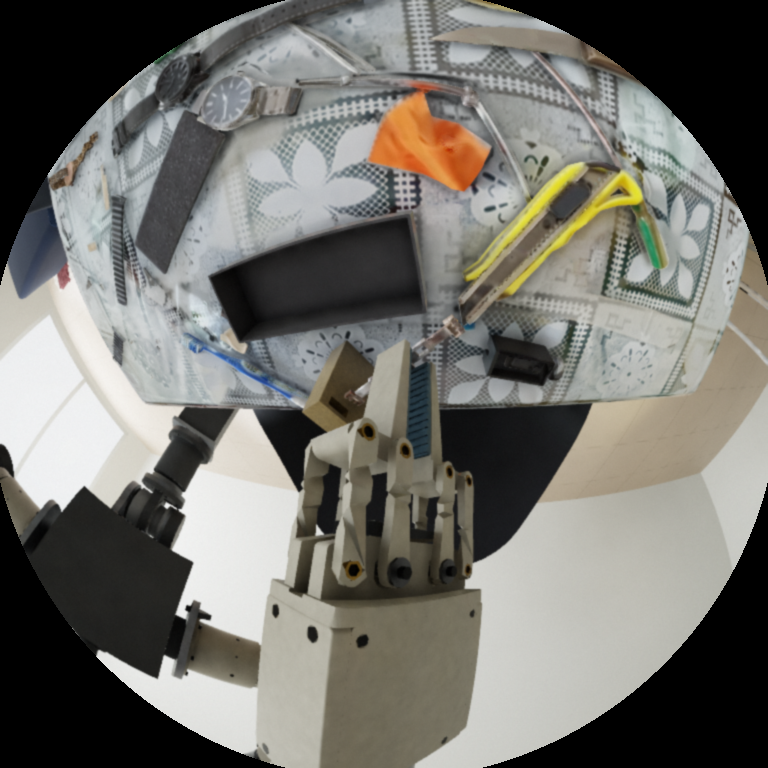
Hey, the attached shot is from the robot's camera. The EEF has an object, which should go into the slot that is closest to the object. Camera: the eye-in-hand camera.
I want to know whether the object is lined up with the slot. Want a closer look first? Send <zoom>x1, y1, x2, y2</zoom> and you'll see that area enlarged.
<zoom>300, 350, 400, 450</zoom>
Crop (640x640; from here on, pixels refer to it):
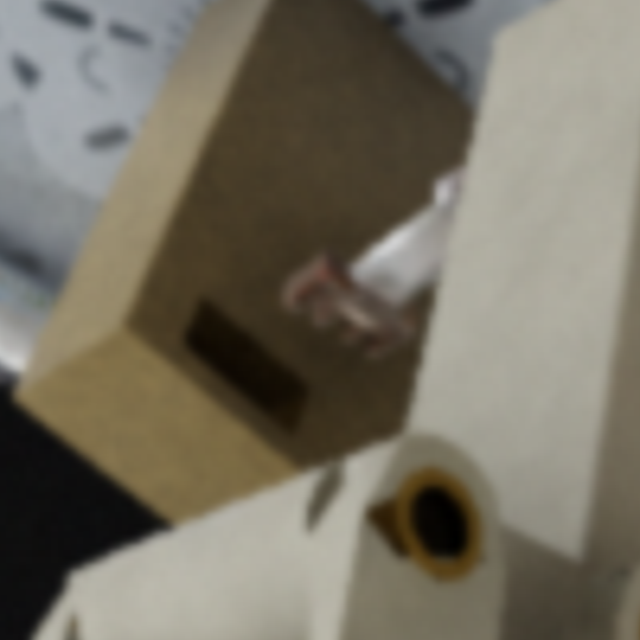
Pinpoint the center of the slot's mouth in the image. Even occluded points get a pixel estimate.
[248, 366]
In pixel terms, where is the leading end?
[330, 322]
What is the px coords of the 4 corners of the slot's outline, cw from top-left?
[201, 293], [311, 387], [295, 438], [181, 344]
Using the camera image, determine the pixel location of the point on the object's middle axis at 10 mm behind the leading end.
[399, 272]
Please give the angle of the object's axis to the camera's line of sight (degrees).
55
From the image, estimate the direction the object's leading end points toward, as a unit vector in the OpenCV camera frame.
[-0.73, 0.51, 0.46]
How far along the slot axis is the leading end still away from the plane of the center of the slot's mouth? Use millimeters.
11.5 mm
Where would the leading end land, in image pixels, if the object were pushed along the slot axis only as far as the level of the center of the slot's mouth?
[254, 365]
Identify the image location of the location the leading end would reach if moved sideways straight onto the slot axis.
[324, 323]
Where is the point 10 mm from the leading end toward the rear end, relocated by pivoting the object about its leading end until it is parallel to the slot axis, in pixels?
[401, 281]
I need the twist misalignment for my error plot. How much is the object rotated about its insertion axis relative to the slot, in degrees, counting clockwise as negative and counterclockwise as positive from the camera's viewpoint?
13°
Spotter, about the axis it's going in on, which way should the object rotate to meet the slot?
Clockwise
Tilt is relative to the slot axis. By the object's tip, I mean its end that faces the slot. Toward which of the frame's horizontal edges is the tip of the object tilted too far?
Toward the bottom edge
